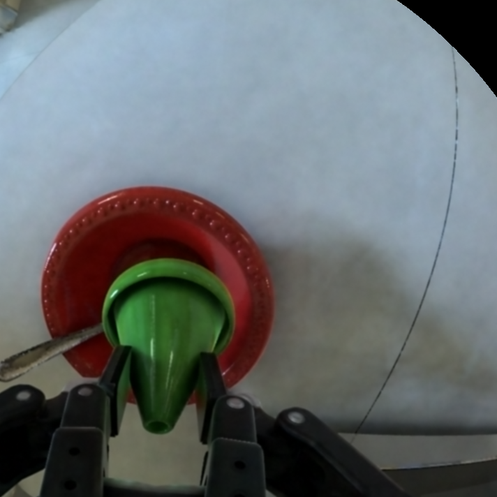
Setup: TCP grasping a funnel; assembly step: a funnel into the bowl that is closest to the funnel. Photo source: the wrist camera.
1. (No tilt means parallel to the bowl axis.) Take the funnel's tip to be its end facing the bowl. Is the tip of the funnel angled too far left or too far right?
Too far left
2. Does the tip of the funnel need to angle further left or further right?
Further right
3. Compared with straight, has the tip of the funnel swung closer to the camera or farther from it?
closer
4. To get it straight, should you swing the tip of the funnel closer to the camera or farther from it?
farther
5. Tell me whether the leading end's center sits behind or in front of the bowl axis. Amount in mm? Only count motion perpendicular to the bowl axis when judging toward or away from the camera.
13.0 mm in front
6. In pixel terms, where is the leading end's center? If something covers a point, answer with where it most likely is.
[169, 315]
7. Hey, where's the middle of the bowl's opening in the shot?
[148, 318]
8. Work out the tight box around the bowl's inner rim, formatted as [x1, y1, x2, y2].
[49, 203, 260, 403]
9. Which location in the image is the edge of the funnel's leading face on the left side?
[106, 297]
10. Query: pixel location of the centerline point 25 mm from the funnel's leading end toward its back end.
[166, 346]
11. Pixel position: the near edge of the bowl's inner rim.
[189, 211]
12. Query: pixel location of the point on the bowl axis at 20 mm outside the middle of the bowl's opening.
[141, 334]
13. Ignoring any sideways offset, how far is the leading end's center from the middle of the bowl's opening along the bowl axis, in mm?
12.0 mm
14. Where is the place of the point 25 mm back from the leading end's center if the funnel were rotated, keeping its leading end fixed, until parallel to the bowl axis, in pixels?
[162, 337]
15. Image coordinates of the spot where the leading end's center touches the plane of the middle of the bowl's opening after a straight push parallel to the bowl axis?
[171, 306]
